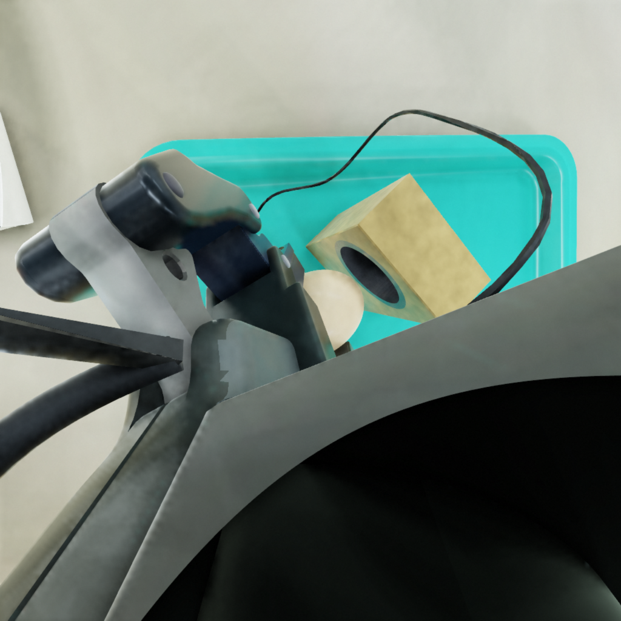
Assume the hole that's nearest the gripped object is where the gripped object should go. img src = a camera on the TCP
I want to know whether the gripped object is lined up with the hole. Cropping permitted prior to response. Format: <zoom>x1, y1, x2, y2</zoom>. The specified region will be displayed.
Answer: <zoom>310, 200, 480, 370</zoom>
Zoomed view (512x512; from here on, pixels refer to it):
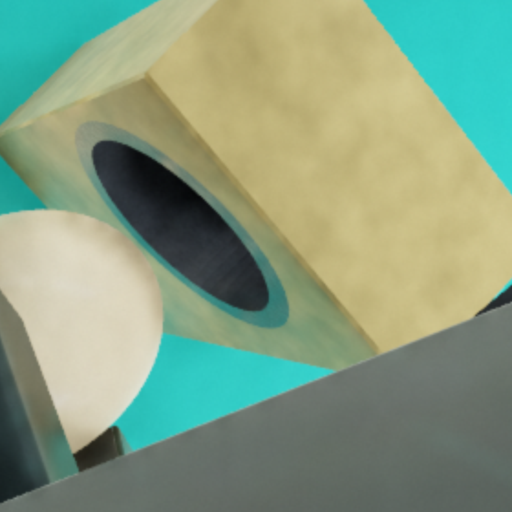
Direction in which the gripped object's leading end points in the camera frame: [0.86, -0.51, 0.05]
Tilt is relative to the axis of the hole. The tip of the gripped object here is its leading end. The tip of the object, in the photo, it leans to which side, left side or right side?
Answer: right
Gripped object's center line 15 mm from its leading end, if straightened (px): (86,325)
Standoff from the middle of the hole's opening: 10.8 mm
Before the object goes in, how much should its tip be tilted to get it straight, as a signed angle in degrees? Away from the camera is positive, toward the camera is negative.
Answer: +2.7°
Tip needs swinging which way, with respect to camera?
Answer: Away from the camera.
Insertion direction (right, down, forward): [0.70, -0.71, 0.11]
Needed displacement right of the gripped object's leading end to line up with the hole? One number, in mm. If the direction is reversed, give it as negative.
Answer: -0.5
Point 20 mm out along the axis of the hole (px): (100,306)
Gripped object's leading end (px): (146,263)
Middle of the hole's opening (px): (177,228)
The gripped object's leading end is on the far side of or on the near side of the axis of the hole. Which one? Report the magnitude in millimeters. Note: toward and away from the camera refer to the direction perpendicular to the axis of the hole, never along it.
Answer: 8.7 mm to the near side
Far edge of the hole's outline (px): (155,250)
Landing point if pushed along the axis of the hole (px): (189,219)
